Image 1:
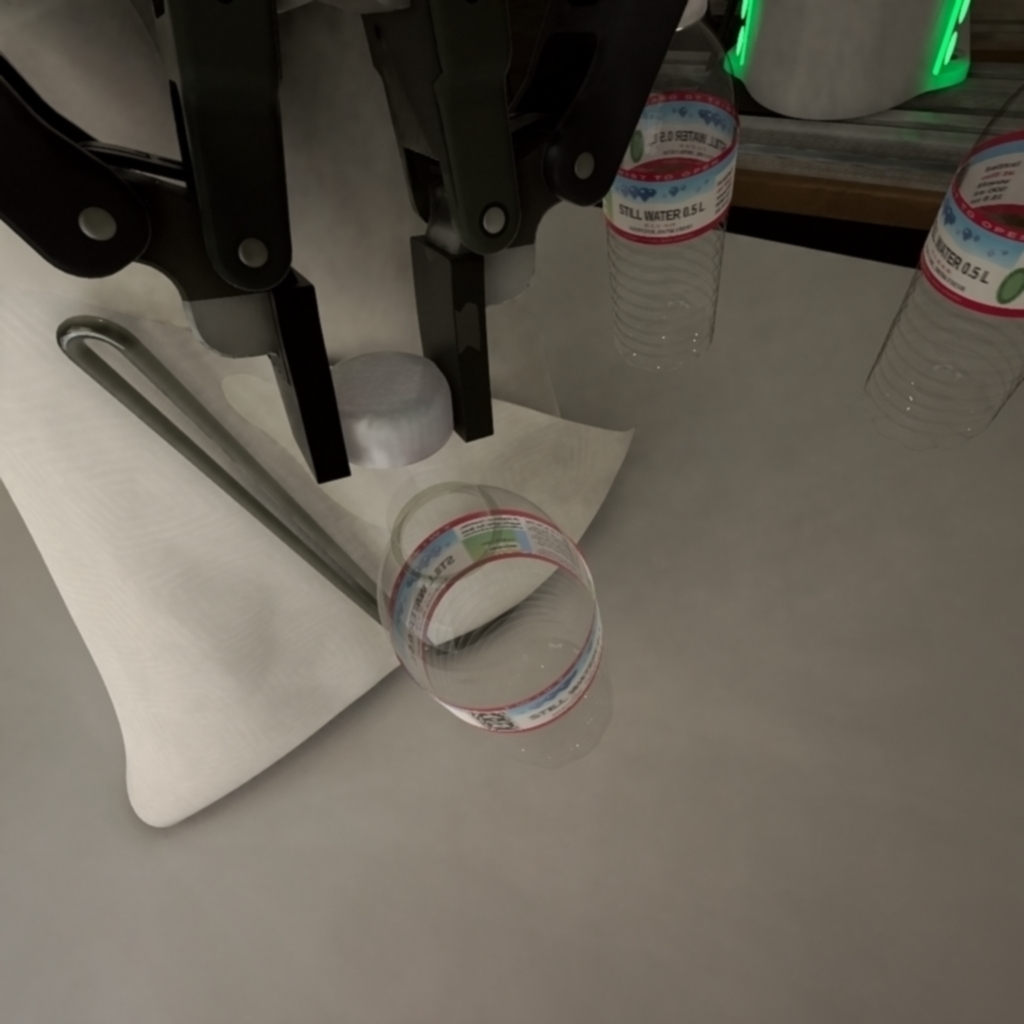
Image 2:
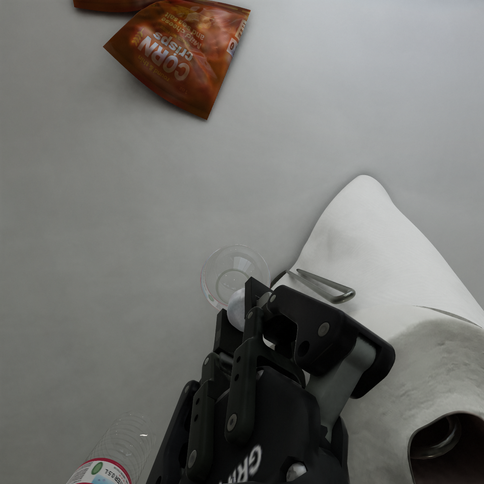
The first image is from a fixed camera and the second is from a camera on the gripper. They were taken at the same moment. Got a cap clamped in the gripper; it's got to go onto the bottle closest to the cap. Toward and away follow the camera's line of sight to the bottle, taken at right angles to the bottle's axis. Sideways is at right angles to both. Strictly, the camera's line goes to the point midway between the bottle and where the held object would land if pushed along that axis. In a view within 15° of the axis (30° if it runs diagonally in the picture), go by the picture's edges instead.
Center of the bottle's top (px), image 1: (433, 508)
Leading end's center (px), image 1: (389, 428)
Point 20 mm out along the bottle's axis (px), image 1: (403, 458)
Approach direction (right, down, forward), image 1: [0.19, 0.49, 0.85]
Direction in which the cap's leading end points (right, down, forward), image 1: [-0.03, 0.71, 0.70]
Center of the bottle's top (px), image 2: (233, 288)
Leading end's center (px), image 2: (249, 306)
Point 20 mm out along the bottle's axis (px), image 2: (232, 293)
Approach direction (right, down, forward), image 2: [0.01, 0.01, 1.00]
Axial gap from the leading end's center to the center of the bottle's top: 13.8 mm
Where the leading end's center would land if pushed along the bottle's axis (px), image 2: (248, 302)
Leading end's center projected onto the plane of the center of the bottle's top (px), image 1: (409, 463)
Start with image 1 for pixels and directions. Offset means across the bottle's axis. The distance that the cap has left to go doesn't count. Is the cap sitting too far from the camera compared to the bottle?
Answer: Yes
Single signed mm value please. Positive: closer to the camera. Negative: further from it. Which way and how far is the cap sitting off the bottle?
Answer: -14.9
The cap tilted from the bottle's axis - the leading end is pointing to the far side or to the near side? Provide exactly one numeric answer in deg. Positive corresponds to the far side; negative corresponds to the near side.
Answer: -7
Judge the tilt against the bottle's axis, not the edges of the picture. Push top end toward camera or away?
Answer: toward
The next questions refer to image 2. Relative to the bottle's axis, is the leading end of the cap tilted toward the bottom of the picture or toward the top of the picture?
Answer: Up
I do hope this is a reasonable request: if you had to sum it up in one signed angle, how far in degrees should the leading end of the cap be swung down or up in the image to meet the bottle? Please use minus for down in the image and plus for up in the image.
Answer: -19°
